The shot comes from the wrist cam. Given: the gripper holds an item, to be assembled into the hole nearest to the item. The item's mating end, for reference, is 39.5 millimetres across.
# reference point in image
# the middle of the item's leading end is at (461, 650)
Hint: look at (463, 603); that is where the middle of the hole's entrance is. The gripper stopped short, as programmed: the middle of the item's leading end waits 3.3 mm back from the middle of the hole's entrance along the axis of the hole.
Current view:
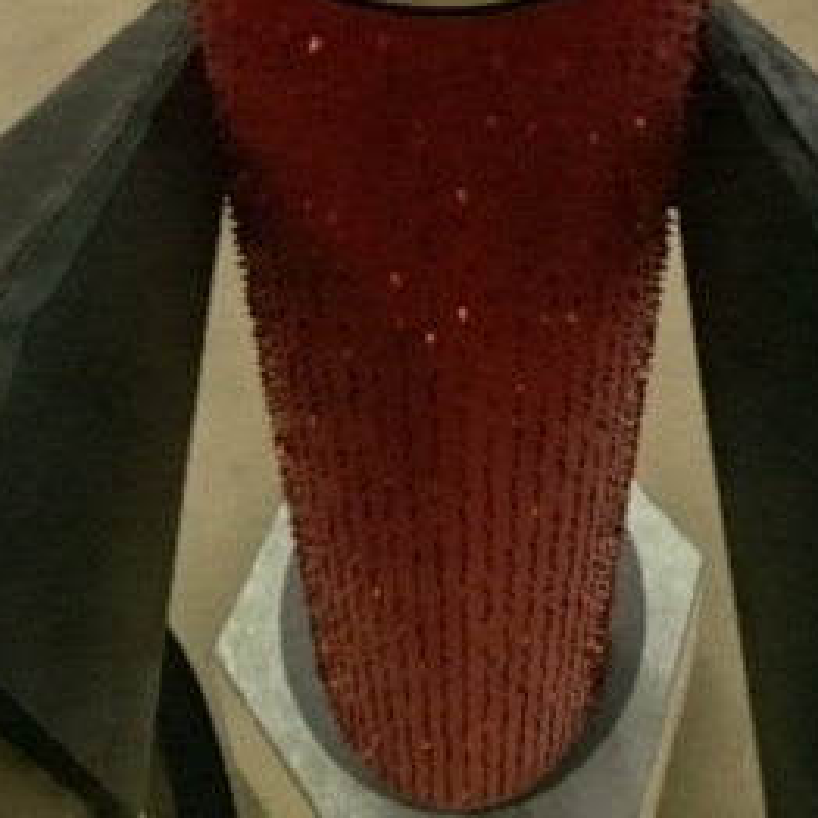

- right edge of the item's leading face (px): (595, 641)
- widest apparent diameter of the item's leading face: 305 px
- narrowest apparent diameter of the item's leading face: 269 px
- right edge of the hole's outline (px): (616, 593)
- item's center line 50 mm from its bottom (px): (459, 518)
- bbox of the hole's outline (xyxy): [309, 451, 617, 778]
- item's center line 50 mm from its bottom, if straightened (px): (454, 471)
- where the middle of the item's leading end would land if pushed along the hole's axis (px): (461, 660)
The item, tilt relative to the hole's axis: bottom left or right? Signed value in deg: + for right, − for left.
-0.4
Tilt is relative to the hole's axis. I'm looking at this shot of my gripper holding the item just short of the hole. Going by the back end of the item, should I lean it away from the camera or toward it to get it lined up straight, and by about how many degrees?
Away from the camera, 6.3°
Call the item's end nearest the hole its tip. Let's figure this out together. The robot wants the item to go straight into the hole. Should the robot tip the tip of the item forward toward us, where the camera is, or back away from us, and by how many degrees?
Forward toward us, 6.3 degrees.
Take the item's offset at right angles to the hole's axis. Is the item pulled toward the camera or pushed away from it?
pulled
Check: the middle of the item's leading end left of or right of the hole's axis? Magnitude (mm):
left, 1 mm
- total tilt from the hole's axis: 6.3°
